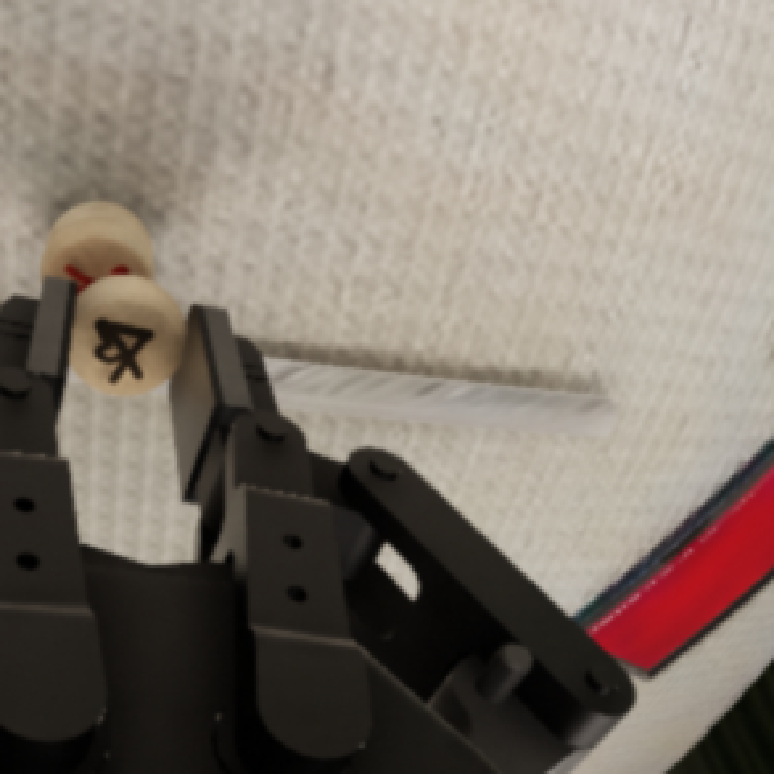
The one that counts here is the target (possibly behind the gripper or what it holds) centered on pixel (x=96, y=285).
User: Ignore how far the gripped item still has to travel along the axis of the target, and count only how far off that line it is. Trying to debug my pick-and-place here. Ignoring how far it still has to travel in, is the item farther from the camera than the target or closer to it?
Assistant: Farther

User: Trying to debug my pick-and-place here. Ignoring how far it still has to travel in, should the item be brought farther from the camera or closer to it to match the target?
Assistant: Closer

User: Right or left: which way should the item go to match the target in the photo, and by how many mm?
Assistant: Left, 6.0 mm

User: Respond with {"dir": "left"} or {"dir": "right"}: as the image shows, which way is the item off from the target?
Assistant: {"dir": "right"}

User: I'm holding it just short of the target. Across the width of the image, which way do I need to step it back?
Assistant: To the left.
